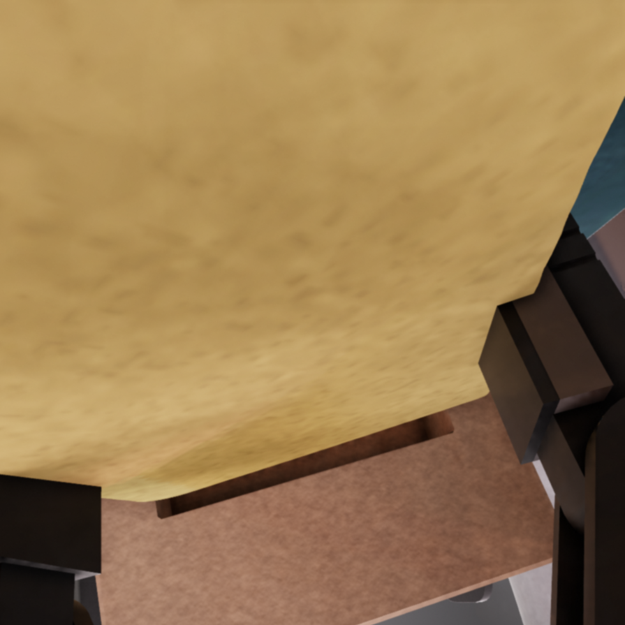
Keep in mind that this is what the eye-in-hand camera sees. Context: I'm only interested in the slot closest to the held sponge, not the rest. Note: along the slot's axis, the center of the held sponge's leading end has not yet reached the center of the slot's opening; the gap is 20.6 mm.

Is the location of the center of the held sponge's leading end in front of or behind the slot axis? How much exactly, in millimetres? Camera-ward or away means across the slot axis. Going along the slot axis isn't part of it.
behind, 0.2 mm
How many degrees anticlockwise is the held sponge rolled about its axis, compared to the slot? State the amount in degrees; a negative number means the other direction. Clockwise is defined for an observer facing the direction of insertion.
-1
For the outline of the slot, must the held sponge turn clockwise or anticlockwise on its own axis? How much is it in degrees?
anticlockwise, 1°
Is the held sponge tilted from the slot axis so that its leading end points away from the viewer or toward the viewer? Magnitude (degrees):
away, 6°
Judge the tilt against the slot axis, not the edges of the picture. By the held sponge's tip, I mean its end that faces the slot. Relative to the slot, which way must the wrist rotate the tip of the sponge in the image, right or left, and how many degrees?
Left, 13 degrees
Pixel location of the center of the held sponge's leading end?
(301, 382)
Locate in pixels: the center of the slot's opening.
(297, 410)
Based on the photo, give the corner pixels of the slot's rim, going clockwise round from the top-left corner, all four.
(135, 391), (414, 318), (461, 430), (158, 520)
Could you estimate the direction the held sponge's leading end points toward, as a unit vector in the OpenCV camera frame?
[0.20, 0.34, 0.92]
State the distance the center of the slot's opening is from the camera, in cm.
13.4 cm
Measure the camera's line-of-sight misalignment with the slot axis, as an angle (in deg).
16°
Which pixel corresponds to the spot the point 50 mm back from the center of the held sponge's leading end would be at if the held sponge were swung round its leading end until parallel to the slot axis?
(319, 252)
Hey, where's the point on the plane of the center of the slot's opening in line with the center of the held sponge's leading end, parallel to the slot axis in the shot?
(298, 410)
